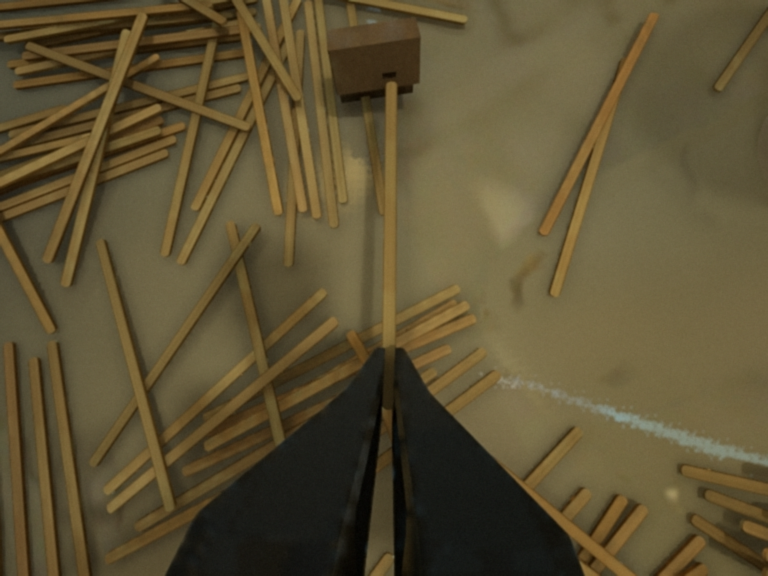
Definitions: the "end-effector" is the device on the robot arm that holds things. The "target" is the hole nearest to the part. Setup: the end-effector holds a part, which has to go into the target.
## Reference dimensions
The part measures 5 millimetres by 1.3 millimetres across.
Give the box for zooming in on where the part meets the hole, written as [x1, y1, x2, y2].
[340, 50, 440, 150]
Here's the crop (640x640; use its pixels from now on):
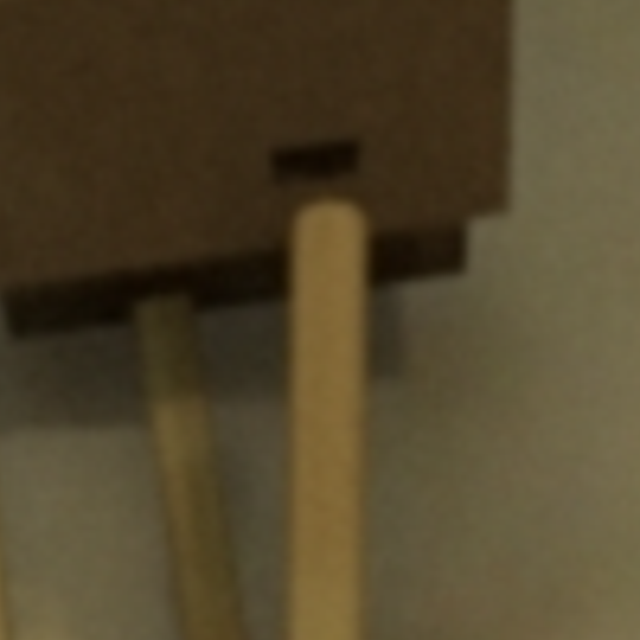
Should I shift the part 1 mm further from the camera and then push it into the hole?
Not yet. Tilt the part's tail end 10 degrees to the right and 13 degrees nearer to the camera, pivoting on its leading end. Then make that move, and push it straight in.
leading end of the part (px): [330, 210]
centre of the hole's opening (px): [315, 162]
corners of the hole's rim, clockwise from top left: [269, 150], [359, 137], [361, 174], [272, 187]
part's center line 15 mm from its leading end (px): [328, 404]
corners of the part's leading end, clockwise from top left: [295, 202], [364, 201], [364, 217], [295, 218]
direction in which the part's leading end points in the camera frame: [0.01, -0.98, 0.21]
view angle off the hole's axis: 32 degrees
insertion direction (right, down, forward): [-0.11, -0.89, 0.45]
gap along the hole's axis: 7 mm
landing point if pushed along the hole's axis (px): [317, 146]
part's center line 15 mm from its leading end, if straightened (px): [359, 354]
